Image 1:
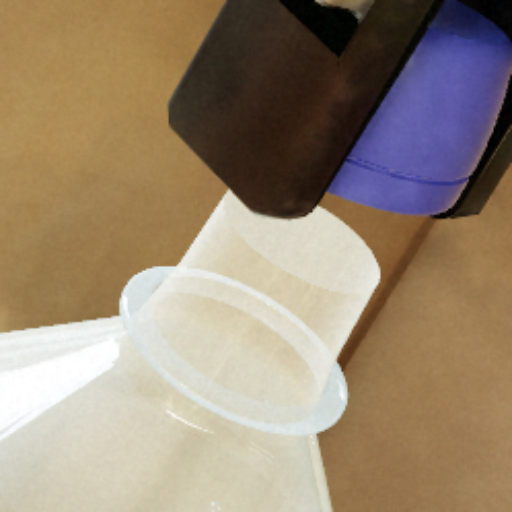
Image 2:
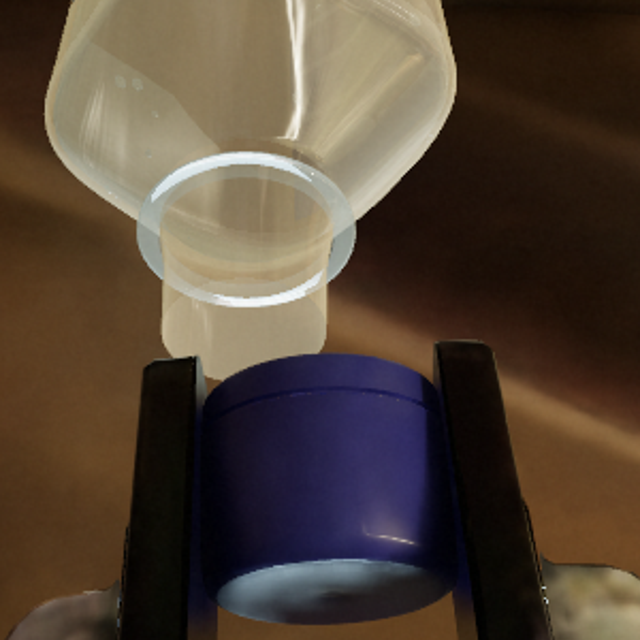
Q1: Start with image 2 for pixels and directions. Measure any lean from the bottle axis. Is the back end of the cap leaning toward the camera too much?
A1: No
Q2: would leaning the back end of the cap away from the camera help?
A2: no
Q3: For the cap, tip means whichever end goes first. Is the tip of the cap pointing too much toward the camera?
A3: Yes
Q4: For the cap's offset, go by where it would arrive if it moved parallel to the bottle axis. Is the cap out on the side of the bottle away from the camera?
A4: No
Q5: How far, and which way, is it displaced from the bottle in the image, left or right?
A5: 9.8 mm right
